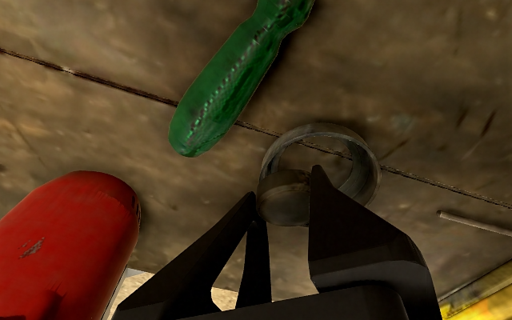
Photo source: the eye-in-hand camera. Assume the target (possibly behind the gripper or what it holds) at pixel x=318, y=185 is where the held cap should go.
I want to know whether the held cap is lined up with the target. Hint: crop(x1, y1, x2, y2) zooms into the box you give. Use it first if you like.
crop(130, 20, 420, 310)
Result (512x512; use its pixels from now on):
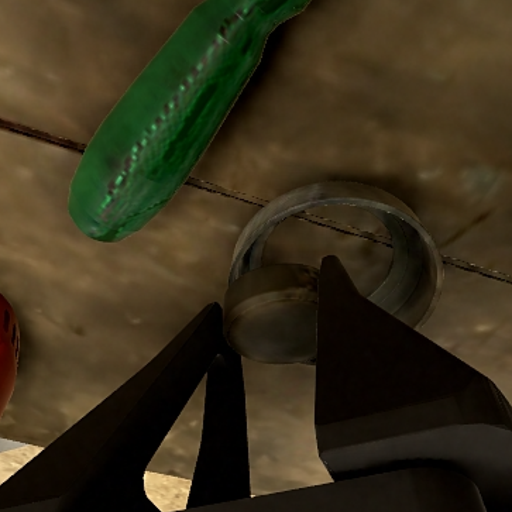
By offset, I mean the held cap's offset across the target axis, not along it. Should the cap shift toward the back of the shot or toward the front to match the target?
Toward the back
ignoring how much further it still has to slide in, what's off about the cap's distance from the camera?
it's too close
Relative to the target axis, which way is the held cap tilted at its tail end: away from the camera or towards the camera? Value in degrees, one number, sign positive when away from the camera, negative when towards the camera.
13
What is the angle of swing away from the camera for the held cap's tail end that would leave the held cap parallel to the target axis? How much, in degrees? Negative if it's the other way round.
-13
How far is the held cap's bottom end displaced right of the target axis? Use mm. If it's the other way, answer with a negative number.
-15.0
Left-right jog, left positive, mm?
-15.0 mm
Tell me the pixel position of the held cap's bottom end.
(281, 301)
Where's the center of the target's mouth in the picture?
(333, 292)
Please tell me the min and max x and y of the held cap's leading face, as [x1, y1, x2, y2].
[222, 261, 340, 334]
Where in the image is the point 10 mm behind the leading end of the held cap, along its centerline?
(284, 331)
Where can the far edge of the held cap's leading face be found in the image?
(287, 333)
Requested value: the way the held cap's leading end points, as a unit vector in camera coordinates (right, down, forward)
[-0.02, -0.72, 0.69]
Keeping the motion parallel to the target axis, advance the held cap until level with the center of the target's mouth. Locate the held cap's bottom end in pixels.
(278, 272)
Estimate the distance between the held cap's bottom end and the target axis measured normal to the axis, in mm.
17.8 mm
